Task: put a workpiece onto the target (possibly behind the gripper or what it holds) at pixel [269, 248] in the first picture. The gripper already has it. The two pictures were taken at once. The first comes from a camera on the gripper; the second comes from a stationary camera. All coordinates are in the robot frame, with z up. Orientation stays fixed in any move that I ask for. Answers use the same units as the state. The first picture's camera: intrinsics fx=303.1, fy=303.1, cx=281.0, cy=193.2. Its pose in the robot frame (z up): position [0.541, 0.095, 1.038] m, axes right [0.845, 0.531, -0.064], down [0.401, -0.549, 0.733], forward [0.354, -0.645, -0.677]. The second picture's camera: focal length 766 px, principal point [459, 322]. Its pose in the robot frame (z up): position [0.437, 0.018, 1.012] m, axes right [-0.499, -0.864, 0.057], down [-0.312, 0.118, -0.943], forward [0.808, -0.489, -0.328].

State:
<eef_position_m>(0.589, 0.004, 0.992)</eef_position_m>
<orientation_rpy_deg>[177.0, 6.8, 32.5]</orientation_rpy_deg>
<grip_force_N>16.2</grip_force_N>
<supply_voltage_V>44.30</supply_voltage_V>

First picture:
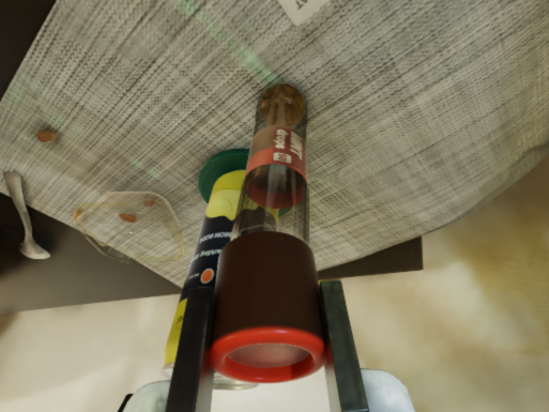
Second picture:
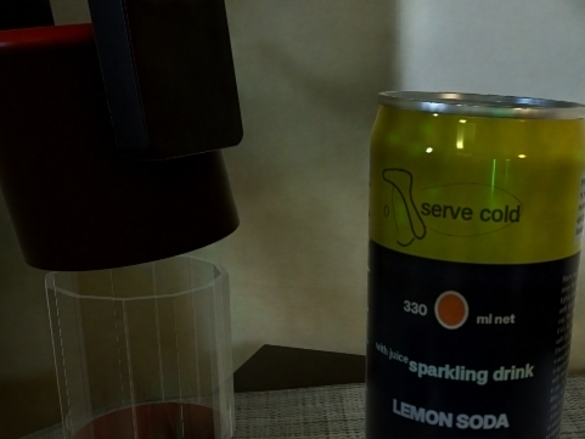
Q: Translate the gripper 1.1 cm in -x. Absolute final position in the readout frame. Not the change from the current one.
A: (0.578, 0.004, 0.992)
